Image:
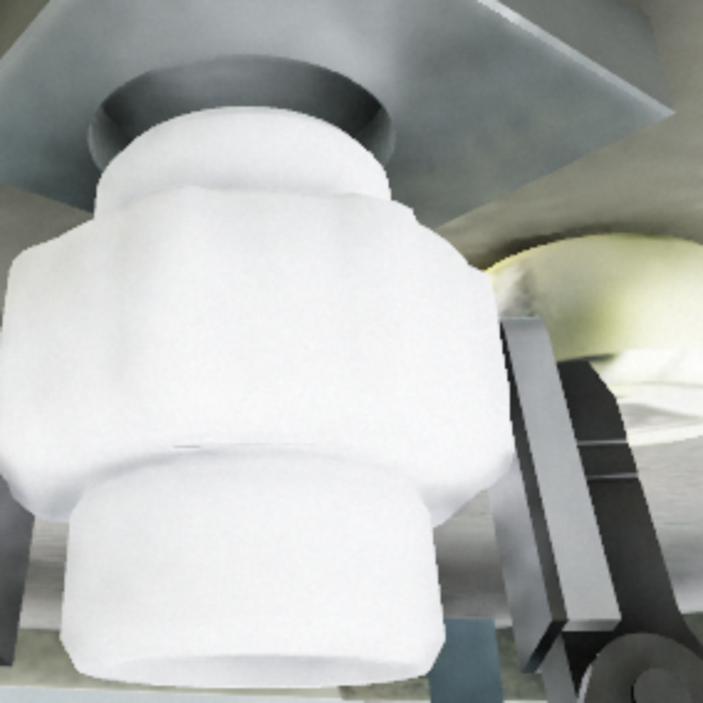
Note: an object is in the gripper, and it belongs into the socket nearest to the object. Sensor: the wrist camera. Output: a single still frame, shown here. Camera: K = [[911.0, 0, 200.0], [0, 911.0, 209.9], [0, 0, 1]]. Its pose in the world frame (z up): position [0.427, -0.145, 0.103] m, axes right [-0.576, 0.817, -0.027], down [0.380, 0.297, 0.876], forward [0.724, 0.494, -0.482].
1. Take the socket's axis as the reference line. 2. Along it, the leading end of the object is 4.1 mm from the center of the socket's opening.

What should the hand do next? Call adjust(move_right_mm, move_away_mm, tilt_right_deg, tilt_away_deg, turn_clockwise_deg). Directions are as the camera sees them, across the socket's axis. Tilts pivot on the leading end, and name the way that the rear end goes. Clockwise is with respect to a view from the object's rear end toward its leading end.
adjust(-0.3, -4.3, -1, 4, 0)
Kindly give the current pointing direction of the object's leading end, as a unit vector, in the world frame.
[0.06, 0.02, -1.00]
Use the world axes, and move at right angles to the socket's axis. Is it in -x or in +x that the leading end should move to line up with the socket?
-x
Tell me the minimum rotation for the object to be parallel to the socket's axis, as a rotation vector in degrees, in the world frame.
[-1, 4, 0]
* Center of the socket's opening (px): (240, 150)
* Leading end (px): (241, 188)
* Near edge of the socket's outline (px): (240, 54)
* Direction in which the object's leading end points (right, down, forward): [0.01, -0.84, 0.54]
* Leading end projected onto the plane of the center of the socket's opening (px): (241, 165)
